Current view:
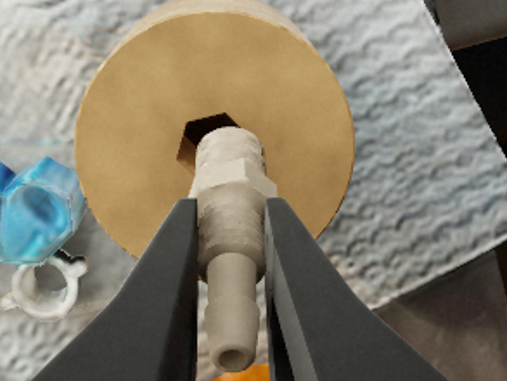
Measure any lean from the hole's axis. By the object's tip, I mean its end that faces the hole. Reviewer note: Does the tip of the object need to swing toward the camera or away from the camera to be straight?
The tip needs to swing 18.9° away from the camera.
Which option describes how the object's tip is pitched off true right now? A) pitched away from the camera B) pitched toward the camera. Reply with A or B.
B
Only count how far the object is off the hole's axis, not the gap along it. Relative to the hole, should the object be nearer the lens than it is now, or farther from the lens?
Farther
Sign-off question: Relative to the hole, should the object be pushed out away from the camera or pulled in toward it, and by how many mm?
Out away from the camera, 5 mm
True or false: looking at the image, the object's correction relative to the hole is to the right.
False
